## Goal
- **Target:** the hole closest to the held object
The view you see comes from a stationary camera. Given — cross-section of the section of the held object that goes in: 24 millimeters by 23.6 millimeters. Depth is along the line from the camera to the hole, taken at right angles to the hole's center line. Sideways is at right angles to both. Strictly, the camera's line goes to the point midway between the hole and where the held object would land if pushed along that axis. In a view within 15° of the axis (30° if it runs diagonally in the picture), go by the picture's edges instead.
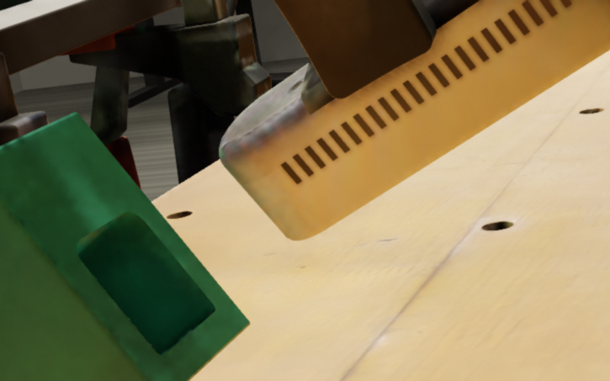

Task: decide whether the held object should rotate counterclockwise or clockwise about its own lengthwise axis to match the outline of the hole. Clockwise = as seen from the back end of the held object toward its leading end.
clockwise

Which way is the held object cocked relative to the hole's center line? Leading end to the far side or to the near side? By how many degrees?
near side, 4°

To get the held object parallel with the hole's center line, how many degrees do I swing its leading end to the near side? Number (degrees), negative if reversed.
-4

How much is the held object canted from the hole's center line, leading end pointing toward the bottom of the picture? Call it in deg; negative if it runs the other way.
-6

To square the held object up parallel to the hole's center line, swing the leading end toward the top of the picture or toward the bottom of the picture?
down

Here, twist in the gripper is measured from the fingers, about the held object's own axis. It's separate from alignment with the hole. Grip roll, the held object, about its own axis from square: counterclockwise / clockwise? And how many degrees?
counterclockwise, 6°
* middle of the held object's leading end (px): (251, 189)
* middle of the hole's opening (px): (146, 279)
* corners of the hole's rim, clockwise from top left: (69, 246), (132, 206), (217, 309), (161, 357)
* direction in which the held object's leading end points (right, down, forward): [-0.77, 0.49, 0.41]
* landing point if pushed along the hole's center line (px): (147, 278)
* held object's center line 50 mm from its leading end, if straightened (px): (435, 31)
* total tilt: 7°
